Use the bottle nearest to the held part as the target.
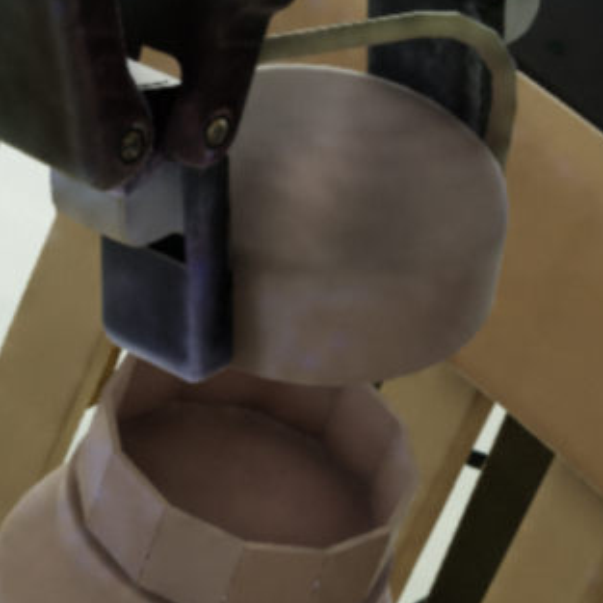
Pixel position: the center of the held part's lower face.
(305,267)

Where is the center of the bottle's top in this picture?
(262,435)

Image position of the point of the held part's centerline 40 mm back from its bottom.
(337,57)

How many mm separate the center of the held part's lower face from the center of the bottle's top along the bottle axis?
36.9 mm

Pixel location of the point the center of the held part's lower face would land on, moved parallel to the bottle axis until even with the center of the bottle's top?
(240,435)

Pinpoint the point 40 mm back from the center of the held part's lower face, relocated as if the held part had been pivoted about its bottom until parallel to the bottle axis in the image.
(379,73)

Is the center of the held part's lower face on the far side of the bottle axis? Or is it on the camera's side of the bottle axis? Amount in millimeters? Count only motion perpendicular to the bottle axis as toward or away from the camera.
camera's side, 1.8 mm

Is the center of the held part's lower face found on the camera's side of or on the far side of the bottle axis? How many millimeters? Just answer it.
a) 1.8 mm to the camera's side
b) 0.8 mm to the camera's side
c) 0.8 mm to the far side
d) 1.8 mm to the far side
a

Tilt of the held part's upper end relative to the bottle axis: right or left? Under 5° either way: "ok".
left

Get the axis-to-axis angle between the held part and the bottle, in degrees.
10°
